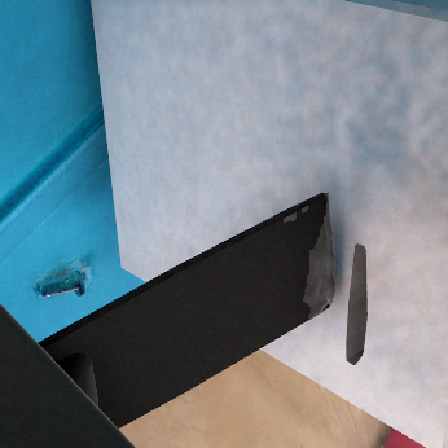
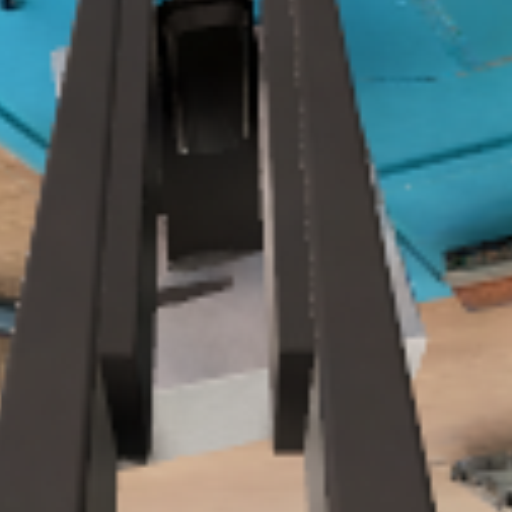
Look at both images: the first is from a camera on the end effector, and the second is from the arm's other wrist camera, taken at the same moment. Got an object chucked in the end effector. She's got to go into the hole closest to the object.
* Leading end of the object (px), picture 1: x=334, y=250
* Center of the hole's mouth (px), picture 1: x=357, y=308
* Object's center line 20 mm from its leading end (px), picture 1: x=193, y=328
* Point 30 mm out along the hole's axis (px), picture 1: x=143, y=440
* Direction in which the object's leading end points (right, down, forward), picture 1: [0.76, -0.41, 0.51]
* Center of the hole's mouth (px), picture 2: x=179, y=294
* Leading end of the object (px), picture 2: x=219, y=263
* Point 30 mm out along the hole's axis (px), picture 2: x=172, y=191
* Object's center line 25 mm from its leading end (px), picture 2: x=215, y=175
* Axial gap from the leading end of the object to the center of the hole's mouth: 0.7 mm
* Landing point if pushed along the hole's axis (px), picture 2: x=219, y=265
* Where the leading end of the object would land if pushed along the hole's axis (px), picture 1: x=338, y=247
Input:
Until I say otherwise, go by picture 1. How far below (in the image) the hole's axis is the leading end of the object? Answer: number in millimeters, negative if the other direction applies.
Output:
-6.6
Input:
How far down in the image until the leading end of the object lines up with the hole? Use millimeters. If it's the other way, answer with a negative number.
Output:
6.6
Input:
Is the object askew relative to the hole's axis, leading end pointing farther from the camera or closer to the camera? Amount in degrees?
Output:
1.2° closer
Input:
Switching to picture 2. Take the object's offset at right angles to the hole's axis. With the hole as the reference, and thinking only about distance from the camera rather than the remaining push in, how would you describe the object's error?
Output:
Further from the camera than the target
